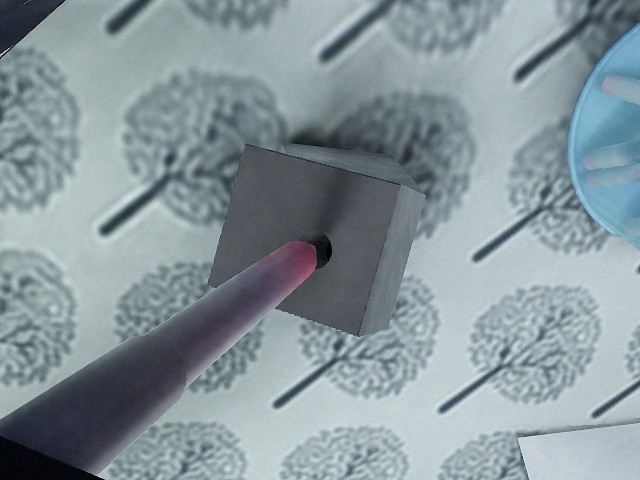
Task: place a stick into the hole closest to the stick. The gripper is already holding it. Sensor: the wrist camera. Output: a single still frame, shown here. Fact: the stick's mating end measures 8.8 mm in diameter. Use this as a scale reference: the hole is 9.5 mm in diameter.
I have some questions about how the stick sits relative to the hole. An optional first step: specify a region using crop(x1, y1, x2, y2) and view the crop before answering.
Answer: crop(240, 180, 370, 310)
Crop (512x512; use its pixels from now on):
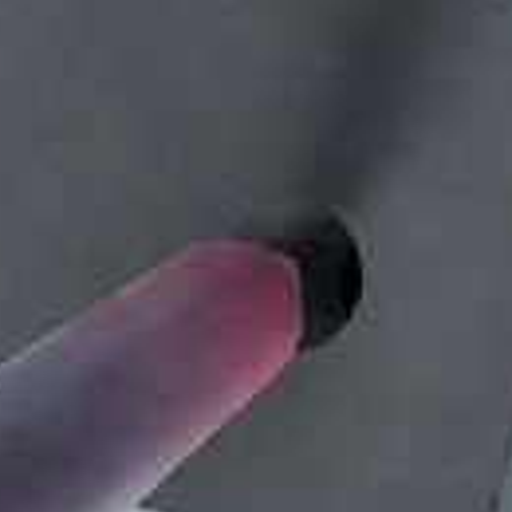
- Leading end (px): (284, 271)
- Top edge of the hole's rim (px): (295, 199)
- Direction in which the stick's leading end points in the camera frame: [0.19, -0.14, 0.97]
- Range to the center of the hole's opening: 18.3 cm
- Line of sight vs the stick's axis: 15 degrees
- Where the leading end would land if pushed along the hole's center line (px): (287, 271)
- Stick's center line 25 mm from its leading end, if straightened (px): (125, 259)
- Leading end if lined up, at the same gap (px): (286, 276)
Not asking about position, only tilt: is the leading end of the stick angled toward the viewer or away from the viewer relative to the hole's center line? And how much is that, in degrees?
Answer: Away, 9 degrees
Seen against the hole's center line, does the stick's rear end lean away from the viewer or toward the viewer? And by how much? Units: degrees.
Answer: Toward, 9 degrees
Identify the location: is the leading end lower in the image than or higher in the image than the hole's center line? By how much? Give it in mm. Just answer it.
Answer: 0 mm
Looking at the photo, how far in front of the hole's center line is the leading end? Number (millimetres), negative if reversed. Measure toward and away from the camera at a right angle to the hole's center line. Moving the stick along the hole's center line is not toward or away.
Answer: 0
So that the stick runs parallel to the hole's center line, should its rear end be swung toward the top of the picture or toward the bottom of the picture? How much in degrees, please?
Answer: Up, 10 degrees
